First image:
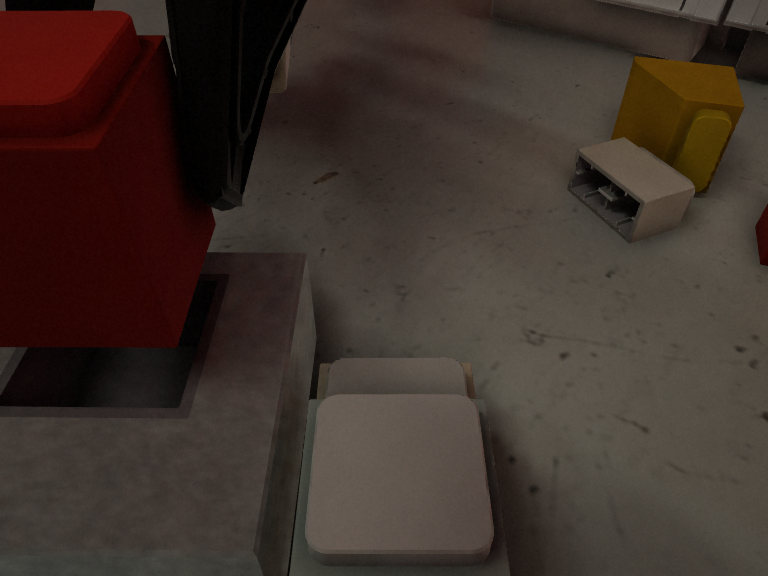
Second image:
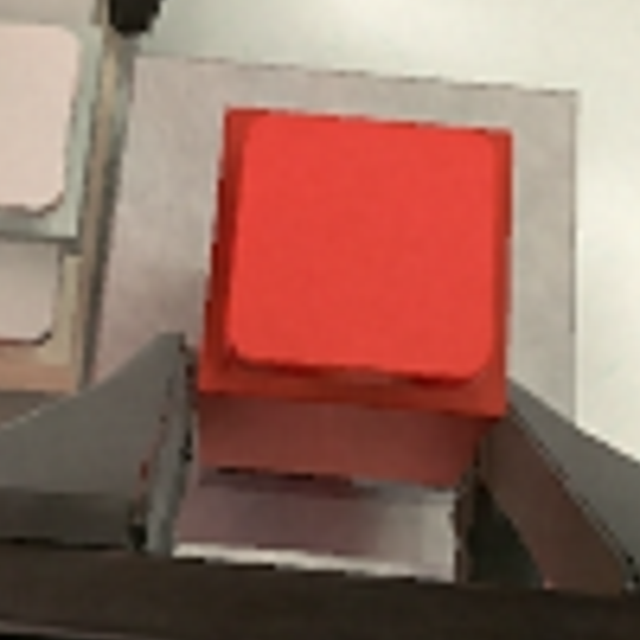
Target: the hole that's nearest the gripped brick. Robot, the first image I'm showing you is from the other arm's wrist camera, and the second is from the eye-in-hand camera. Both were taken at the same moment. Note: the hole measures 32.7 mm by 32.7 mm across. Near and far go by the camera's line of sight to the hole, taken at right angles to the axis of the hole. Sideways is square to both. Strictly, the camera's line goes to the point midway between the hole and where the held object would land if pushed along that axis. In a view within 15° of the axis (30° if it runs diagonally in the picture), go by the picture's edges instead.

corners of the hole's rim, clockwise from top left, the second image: (240, 231), (475, 252), (466, 492), (217, 471)
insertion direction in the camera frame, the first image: [0.00, 0.72, 0.69]
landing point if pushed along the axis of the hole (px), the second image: (330, 372)
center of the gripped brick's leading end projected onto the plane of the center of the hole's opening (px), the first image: (133, 329)
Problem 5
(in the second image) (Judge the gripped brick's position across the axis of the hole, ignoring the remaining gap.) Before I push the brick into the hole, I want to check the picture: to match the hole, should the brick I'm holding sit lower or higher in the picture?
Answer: higher
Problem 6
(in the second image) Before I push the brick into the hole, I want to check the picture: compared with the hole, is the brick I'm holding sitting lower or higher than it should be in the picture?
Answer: lower
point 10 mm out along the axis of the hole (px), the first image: (100, 301)
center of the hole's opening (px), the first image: (117, 337)
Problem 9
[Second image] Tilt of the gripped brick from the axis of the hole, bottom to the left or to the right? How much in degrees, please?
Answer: 0 degrees
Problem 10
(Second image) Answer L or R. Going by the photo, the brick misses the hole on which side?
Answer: L
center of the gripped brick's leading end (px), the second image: (336, 349)
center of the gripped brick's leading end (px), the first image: (112, 279)
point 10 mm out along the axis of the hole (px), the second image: (355, 341)
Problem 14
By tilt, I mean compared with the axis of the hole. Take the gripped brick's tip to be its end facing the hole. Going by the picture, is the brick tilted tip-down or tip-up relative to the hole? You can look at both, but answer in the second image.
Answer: tip-down
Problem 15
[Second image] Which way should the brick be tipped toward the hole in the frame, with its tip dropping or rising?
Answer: rising
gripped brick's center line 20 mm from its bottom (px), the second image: (348, 304)
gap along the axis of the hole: 13 mm
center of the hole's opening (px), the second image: (350, 358)
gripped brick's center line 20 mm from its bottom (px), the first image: (70, 191)
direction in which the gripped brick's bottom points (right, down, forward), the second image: [-0.06, 0.42, 0.91]
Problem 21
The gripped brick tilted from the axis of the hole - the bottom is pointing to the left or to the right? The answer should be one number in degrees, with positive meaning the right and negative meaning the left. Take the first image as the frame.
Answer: 1
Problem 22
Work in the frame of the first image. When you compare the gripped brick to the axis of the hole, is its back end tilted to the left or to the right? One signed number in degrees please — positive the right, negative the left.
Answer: -1
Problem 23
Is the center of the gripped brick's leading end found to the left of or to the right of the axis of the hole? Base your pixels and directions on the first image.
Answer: right
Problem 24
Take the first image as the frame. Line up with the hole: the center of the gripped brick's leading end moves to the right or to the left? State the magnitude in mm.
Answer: 3 mm left
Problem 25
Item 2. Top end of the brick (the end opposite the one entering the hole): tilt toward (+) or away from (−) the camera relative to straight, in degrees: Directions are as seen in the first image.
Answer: 2°
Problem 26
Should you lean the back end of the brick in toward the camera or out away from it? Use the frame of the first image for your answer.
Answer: away
